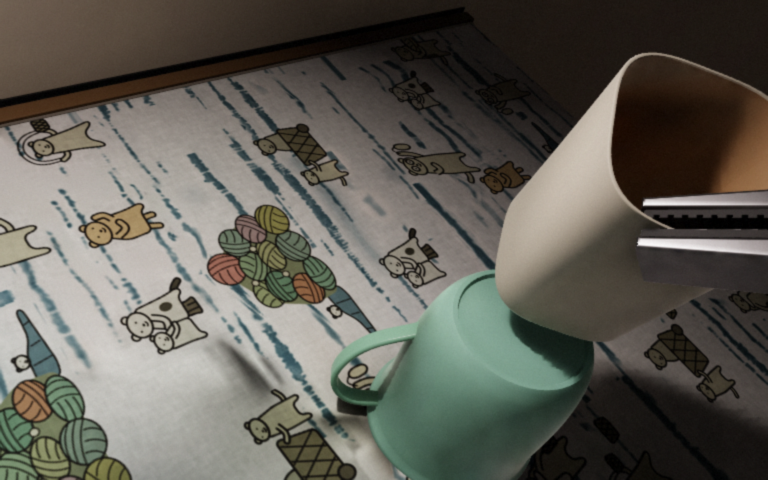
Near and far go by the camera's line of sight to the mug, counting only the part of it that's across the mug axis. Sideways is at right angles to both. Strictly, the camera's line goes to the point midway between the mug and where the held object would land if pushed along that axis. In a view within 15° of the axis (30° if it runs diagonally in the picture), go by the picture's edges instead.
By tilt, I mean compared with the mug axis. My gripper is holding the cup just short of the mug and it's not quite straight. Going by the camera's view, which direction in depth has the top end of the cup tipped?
Toward the camera
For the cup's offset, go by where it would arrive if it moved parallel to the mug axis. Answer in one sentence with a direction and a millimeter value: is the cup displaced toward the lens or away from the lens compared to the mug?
It is displaced 24 mm away from the lens.
